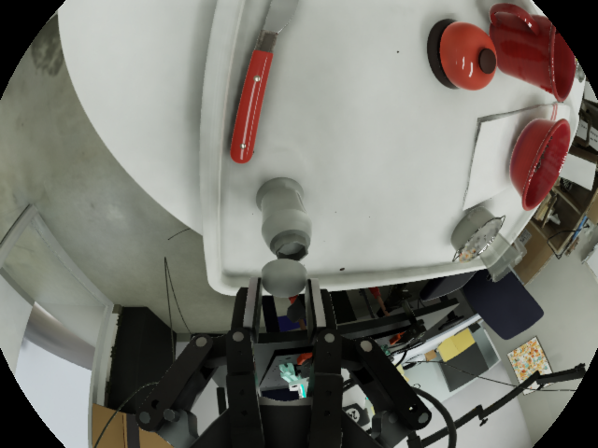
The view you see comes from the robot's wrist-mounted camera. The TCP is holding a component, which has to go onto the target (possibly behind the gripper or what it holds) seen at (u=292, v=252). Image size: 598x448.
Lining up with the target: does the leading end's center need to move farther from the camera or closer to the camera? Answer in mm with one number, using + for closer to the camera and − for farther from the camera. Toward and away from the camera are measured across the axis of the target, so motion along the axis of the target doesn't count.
0.6

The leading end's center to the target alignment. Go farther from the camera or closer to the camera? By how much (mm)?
Closer, 0.6 mm

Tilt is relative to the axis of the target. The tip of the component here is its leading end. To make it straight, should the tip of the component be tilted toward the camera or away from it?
The tip should be tilted 6° toward the camera.

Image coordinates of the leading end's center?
x=284, y=274

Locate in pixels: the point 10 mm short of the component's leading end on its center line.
x=284, y=286

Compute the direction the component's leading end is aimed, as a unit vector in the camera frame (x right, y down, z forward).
[-0.04, -0.60, 0.80]

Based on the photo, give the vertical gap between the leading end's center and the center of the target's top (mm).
16.3 mm

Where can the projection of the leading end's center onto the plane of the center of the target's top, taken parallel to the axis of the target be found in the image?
x=280, y=255

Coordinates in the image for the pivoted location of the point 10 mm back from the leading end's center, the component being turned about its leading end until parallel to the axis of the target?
x=286, y=287
